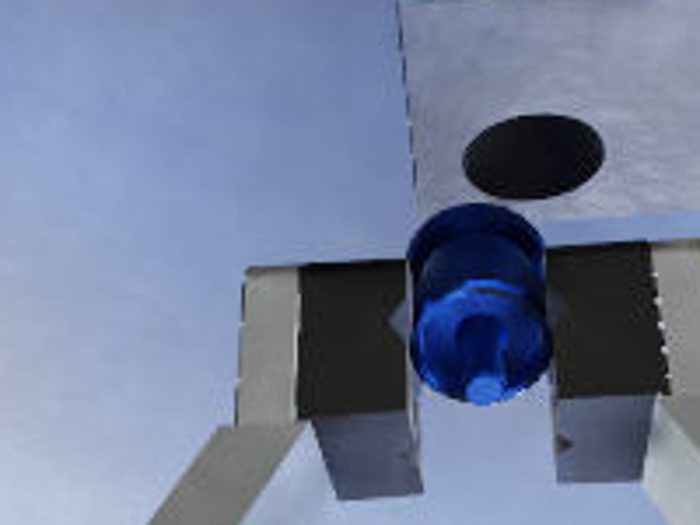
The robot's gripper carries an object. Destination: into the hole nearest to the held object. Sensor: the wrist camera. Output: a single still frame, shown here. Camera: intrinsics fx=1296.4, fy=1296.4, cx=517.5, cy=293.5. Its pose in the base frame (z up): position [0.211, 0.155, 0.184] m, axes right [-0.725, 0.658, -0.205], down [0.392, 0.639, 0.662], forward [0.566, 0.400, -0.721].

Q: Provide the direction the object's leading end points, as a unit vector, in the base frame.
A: [0.33, -0.01, -0.95]

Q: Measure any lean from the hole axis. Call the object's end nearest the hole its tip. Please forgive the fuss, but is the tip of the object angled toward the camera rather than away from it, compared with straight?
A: No

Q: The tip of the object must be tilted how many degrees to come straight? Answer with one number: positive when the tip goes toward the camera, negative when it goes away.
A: +28°

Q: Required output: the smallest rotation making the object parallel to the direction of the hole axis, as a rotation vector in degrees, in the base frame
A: [-22, 16, -8]

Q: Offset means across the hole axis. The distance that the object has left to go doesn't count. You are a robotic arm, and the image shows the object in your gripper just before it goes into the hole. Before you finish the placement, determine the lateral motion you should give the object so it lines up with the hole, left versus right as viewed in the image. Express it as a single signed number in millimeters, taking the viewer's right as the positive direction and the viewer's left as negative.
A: +7.3 mm

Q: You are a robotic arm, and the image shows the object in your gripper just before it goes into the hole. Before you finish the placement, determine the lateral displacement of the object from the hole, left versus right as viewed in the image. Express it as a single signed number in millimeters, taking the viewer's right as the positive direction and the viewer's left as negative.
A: -7.3 mm

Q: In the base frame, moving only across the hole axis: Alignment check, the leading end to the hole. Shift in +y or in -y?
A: +y

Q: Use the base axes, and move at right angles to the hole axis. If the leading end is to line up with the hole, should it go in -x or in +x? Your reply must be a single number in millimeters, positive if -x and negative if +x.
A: 1.9

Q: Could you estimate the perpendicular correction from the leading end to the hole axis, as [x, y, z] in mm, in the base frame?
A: [-1.9, 8.3, -3.6]

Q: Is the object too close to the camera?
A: Yes.

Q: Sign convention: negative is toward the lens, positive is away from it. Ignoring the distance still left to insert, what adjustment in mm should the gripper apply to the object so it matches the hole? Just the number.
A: 5.7

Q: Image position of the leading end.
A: (477, 264)

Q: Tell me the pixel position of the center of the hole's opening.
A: (533, 159)

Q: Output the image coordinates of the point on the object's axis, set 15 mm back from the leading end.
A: (480, 344)

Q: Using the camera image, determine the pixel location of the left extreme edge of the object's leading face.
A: (405, 272)

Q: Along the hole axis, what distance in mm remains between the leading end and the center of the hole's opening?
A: 16.9 mm

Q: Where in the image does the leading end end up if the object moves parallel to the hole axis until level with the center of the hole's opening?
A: (465, 134)

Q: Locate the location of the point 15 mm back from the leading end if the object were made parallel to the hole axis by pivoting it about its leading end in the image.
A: (489, 395)
